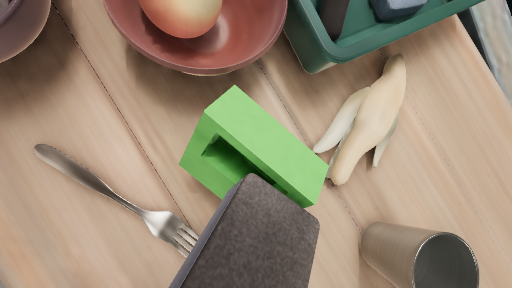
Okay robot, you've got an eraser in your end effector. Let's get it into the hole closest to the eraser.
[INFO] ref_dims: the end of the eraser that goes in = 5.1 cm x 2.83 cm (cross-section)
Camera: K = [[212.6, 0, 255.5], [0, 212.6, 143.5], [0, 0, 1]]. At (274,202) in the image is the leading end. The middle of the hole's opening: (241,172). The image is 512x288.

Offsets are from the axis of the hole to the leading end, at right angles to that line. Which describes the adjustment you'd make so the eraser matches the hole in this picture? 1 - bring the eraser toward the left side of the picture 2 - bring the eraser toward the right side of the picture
1

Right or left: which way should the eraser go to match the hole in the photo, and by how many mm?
Left, 26.4 mm

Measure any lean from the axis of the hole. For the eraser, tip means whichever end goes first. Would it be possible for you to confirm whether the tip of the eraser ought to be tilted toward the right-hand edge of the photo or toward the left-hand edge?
It ought to be tilted toward the right-hand edge.

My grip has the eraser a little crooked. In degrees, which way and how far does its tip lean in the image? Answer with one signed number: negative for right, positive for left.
4°

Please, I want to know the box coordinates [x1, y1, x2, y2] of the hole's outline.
[200, 131, 289, 206]

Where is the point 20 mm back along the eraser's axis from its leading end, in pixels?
(262,232)

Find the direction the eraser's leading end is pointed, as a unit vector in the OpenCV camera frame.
[0.39, -0.64, 0.66]

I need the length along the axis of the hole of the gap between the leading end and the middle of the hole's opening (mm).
4.9

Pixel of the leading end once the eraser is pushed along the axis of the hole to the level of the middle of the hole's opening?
(277,195)
